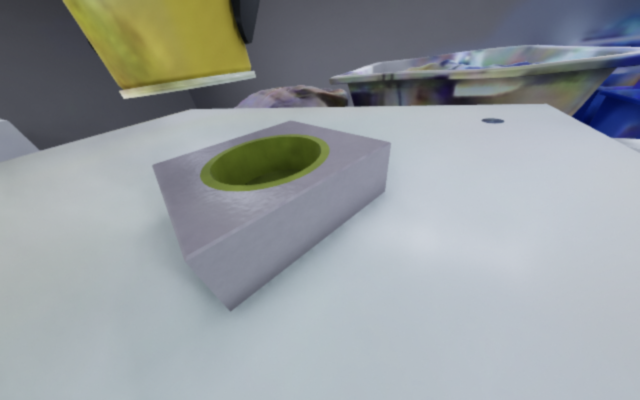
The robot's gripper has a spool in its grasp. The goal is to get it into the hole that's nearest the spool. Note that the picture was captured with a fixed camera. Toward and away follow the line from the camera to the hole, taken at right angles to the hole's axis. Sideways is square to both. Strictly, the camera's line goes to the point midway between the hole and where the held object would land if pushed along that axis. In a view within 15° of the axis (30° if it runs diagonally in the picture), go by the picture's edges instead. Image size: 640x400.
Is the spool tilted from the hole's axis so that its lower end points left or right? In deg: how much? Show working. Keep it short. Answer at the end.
Lower end at (197, 86)
10 mm back along its center line: (179, 46)
If it were straight, that would be at (179, 46)
The difference has a component of 0.5 px left
At about 3.88 px/mm, that's 0.5 / 3.88 = 0.1 mm
Its upper end leans asin(0.1 / 10) = 1° that way, so its lower end points right
Answer: 1° right
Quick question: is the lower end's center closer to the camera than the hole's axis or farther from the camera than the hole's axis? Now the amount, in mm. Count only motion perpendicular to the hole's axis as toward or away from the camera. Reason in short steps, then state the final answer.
Lower end at (197, 86), hole at (267, 155)
Gap along the axis ≈ 24.5 mm
Pushed straight in, it lands at (228, 158)
Its miss has a component of 7.6 px farther from the camera
Scale that way ≈ 0.93 px/mm
Offset = 7.6 / 0.93 = 8.2 mm
Answer: 8.2 mm farther
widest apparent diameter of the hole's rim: 114 px
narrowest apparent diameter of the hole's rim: 43 px
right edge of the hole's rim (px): (316, 142)
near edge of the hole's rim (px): (281, 178)
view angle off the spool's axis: 89°
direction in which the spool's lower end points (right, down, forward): [0.13, 0.80, 0.59]
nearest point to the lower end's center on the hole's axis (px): (245, 80)
